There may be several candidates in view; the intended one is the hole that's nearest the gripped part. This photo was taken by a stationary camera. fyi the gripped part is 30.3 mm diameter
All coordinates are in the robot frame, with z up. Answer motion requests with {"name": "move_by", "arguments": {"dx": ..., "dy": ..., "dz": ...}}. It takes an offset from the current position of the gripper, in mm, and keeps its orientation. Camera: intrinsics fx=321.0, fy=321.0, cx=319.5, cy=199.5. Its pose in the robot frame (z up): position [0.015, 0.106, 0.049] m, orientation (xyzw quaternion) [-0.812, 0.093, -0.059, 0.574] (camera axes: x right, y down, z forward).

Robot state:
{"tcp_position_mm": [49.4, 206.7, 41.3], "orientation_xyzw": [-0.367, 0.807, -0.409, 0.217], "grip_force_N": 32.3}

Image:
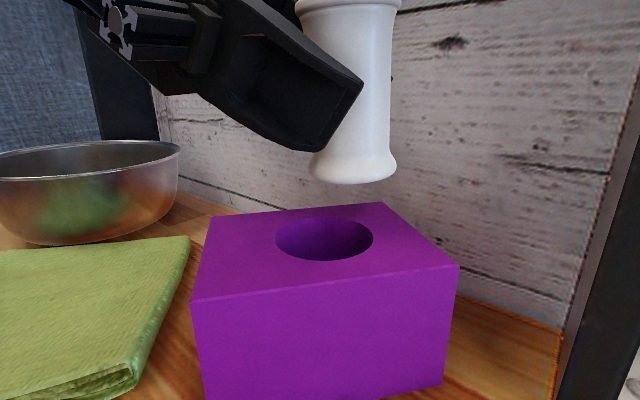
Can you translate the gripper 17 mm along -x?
{"name": "move_by", "arguments": {"dx": -17.0, "dy": 0.0, "dz": 0.0}}
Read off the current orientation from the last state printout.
[-0.367, 0.807, -0.409, 0.217]
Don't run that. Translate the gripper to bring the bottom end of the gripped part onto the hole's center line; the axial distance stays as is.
{"name": "move_by", "arguments": {"dx": -11.7, "dy": -7.8, "dz": 0.0}}
